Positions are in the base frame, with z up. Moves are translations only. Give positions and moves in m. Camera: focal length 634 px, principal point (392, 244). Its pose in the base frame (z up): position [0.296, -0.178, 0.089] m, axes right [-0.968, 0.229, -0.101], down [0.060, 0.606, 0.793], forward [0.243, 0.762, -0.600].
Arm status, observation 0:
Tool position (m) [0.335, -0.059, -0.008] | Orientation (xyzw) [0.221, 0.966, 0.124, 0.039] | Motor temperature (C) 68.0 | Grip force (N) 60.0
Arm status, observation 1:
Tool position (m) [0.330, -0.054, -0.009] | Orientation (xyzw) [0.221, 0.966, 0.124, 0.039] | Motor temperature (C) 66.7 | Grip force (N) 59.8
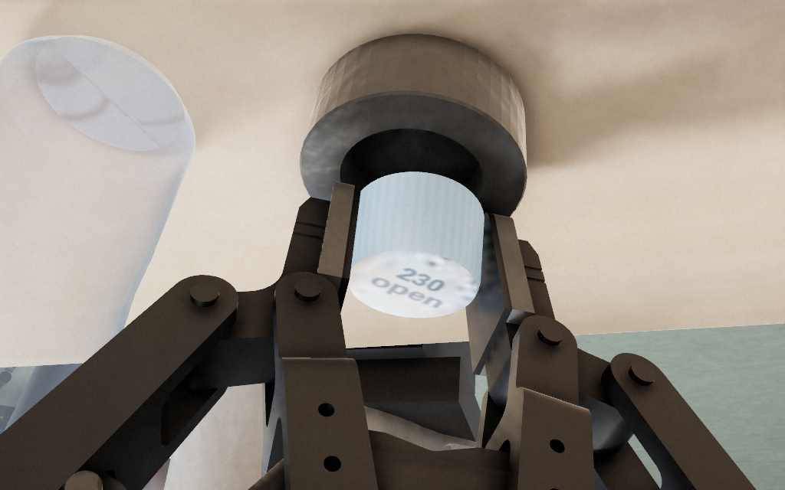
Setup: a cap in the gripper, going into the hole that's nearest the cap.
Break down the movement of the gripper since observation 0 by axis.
[-0.005, 0.005, -0.001]
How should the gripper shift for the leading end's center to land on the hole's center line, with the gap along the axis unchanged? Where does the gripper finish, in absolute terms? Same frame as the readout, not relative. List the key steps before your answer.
Now at [0.330, -0.054, -0.009]
Move by [0.000, -0.009, 0.000]
x: 0.330 + 0.000 = 0.330
y: -0.054 - 0.009 = -0.063
z: -0.009 + 0.000 = -0.009
Final answer: [0.330, -0.063, -0.009]
